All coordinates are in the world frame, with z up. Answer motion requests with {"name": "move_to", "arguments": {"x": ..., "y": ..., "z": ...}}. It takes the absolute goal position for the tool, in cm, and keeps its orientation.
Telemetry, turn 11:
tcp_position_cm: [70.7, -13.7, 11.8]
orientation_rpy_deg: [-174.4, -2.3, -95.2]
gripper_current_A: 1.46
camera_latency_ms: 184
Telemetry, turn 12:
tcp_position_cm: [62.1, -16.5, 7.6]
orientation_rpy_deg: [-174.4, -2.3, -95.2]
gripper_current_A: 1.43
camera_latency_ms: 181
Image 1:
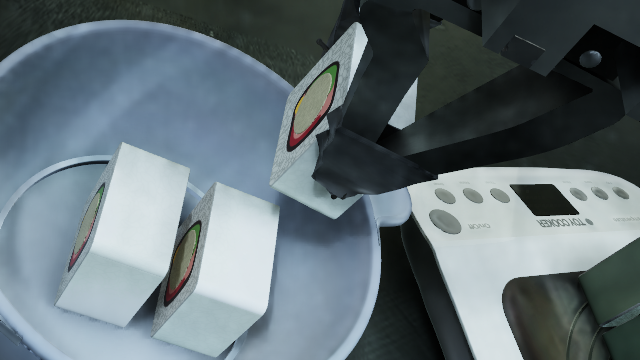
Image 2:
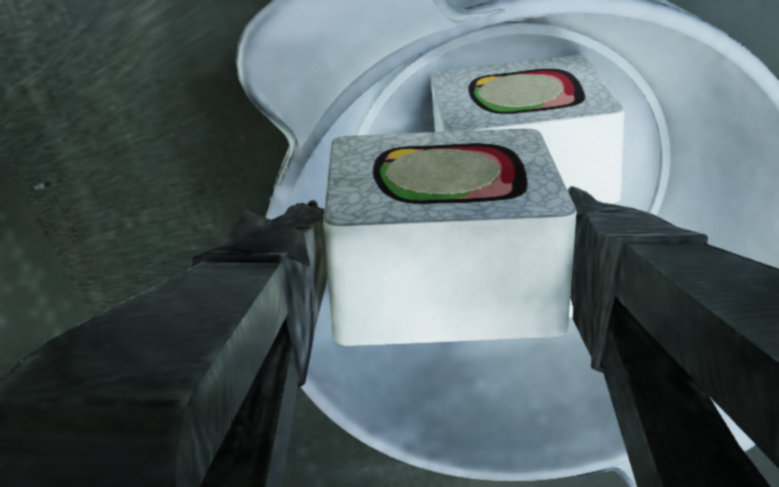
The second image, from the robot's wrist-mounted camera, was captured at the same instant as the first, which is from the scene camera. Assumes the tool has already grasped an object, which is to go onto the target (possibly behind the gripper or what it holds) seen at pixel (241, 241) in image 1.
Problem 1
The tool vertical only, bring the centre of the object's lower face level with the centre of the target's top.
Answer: {"name": "move_to", "arguments": {"x": 62.1, "y": -16.5, "z": 7.2}}
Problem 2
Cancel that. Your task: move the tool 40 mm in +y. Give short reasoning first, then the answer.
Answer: Now at [62.1, -16.5, 7.6]
Move by [0.0, 4.0, 0.0]
x: 62.1 + 0.0 = 62.1
y: -16.5 + 4.0 = -12.5
z: 7.6 + 0.0 = 7.6
So: {"name": "move_to", "arguments": {"x": 62.1, "y": -12.5, "z": 7.6}}
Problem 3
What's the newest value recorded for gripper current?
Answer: 1.43 A
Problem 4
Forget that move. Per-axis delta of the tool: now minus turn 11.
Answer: [-8.6, -2.8, -4.2]
